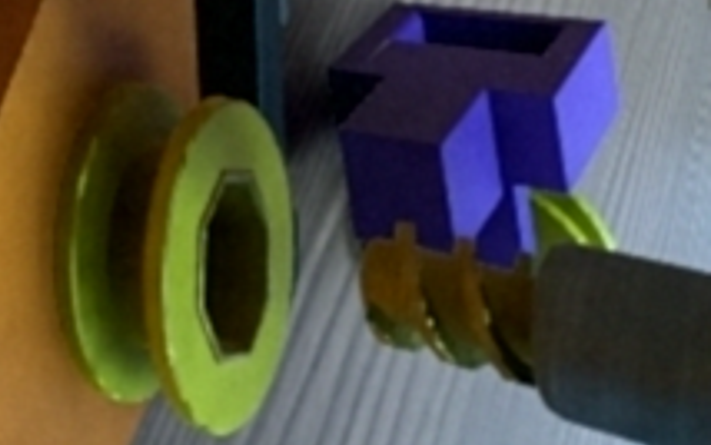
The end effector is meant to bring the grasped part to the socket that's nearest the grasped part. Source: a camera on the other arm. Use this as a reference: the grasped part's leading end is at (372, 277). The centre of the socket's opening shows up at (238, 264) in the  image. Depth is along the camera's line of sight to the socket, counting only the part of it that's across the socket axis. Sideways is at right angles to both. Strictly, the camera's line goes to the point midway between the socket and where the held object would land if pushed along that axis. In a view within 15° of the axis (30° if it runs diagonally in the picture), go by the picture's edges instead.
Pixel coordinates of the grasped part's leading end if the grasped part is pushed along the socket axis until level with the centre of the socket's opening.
(248, 246)
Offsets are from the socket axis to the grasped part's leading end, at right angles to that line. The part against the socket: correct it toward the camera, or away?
toward the camera
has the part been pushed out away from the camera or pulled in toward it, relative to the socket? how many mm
pushed out away from the camera, 2.5 mm
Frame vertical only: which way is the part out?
Toward the top
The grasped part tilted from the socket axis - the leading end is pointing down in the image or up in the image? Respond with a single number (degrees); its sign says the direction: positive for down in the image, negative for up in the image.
-1
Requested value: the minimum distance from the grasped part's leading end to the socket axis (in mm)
3.2
